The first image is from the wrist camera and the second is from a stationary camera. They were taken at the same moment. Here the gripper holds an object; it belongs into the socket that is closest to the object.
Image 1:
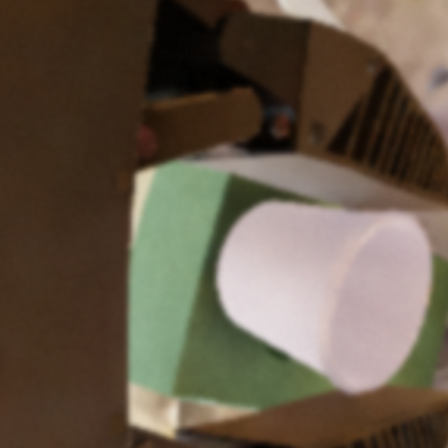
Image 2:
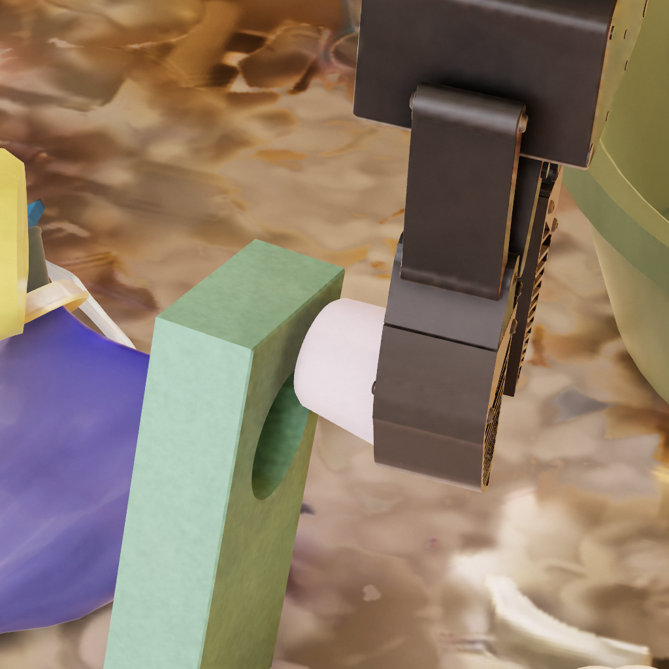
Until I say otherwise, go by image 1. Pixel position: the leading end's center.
x=257, y=263
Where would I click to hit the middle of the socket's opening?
x=298, y=290
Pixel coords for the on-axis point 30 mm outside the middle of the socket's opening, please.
x=391, y=311
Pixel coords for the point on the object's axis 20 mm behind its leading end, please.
x=320, y=284
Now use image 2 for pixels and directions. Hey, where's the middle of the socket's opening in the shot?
x=282, y=433
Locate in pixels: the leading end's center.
x=319, y=350
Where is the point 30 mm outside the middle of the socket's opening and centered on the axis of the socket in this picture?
x=386, y=469
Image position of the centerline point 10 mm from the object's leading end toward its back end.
x=353, y=363
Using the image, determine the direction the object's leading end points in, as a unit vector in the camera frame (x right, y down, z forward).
[-0.87, -0.34, 0.34]
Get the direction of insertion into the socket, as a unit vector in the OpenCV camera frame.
[-0.91, -0.31, 0.28]
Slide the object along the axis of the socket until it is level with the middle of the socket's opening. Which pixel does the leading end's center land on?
x=301, y=343
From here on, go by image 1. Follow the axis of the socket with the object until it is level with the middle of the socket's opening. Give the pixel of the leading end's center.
x=241, y=259
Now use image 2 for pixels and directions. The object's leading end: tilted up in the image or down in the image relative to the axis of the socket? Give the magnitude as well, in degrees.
3° up
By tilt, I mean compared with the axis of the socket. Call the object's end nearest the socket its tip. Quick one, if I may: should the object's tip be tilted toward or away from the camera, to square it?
Toward
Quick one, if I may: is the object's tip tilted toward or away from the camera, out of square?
Away
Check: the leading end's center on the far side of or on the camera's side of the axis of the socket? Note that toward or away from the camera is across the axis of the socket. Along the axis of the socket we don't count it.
Camera's side
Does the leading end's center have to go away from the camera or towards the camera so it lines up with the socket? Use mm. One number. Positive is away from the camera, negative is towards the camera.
10.8
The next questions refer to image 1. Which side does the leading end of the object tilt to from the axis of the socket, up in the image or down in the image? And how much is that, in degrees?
5° up
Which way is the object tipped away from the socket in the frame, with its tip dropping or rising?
rising
